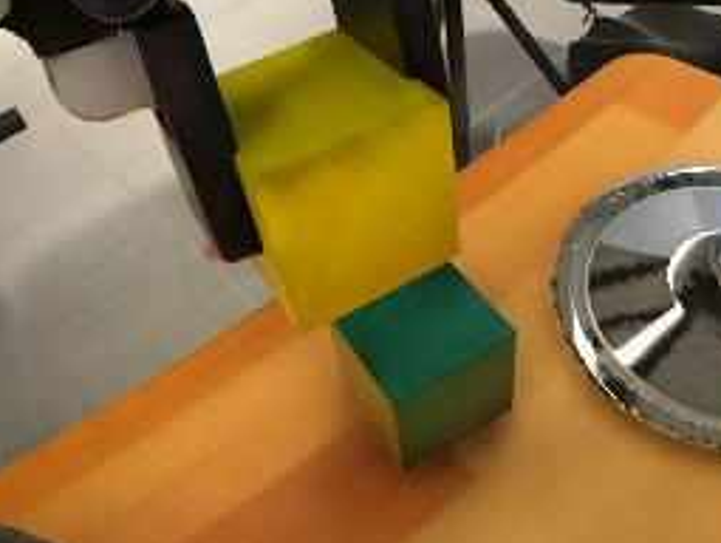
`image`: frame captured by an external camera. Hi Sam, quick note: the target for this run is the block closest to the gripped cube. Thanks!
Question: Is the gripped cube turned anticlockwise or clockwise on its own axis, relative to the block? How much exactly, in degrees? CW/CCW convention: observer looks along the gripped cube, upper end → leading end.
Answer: 0 deg

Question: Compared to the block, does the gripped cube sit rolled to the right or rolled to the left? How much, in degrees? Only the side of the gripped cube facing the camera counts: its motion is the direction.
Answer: 0 deg

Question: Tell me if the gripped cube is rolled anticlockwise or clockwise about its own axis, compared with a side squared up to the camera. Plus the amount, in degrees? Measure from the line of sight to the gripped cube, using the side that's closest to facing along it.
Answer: 19 deg anticlockwise

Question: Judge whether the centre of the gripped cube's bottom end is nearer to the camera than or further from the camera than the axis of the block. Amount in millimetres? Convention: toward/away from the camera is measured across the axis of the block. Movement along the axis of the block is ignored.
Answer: 6.2 mm nearer

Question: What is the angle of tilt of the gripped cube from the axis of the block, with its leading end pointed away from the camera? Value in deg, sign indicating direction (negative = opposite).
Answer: -1
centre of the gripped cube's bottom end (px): (338, 240)
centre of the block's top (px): (418, 319)
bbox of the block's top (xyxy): [320, 246, 521, 405]
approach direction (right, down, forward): [0.17, 0.79, 0.59]
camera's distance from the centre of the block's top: 14.8 cm
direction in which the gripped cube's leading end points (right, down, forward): [0.19, 0.80, 0.57]
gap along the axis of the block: 31.5 mm
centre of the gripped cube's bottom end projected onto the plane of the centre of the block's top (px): (361, 352)
